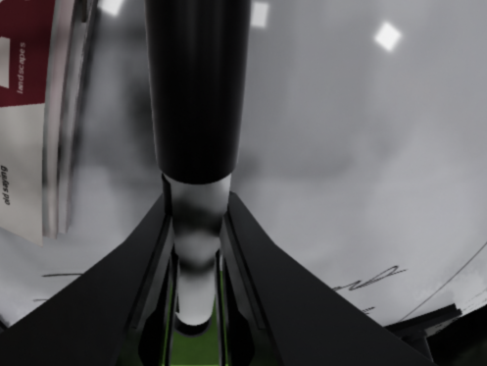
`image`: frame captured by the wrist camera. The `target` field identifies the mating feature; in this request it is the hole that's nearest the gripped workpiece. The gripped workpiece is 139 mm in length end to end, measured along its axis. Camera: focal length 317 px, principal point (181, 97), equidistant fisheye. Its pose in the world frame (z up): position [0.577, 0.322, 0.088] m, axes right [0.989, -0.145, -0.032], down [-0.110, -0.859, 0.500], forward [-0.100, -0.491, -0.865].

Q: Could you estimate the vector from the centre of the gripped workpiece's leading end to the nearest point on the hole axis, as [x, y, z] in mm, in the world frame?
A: [-1.5, 0.2, 0.1]

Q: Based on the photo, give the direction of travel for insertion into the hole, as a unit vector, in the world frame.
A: [-0.12, -0.99, 0.00]

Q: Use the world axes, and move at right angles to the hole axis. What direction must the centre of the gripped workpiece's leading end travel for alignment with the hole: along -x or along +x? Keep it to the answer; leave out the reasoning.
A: -x

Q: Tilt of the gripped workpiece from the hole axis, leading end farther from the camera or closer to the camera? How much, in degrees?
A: 0°

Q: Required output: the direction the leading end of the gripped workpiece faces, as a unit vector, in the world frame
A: [-0.12, -0.99, 0.00]

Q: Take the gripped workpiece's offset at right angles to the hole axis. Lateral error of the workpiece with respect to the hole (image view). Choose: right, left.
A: Right

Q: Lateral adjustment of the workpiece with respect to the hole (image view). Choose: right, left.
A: Left

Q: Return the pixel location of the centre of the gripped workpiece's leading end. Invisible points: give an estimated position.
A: (193, 310)

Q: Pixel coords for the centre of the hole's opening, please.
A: (190, 319)

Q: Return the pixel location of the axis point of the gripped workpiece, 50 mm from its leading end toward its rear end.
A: (195, 258)

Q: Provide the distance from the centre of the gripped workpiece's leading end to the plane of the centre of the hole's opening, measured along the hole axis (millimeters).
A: 14.0 mm

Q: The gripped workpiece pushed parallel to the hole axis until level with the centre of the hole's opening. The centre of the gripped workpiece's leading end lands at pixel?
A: (193, 319)

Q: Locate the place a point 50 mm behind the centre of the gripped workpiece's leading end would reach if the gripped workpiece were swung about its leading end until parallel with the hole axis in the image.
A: (194, 258)
